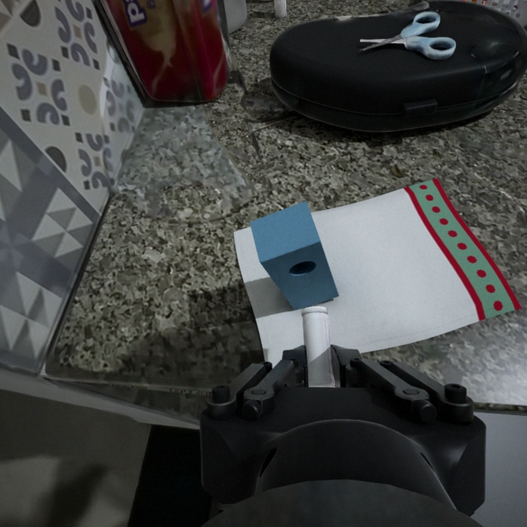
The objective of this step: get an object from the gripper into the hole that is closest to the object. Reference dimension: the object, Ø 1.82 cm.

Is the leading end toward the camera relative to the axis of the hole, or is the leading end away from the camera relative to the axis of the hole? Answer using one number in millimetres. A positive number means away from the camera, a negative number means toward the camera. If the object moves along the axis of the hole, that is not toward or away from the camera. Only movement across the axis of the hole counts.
6.4
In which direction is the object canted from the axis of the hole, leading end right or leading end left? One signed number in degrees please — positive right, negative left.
13
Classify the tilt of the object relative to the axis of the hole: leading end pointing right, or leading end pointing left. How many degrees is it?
right, 13 deg
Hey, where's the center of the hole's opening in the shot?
(302, 268)
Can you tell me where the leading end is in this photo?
(314, 310)
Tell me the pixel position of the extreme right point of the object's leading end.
(328, 309)
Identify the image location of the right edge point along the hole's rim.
(316, 264)
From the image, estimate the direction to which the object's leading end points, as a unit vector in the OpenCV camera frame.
[-0.01, -0.91, 0.42]
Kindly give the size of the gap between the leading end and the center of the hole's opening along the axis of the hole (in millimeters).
29.1 mm
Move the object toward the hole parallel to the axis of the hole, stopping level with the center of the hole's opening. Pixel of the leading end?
(303, 272)
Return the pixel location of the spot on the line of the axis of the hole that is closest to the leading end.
(314, 306)
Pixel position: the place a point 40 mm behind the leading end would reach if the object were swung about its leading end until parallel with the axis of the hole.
(333, 369)
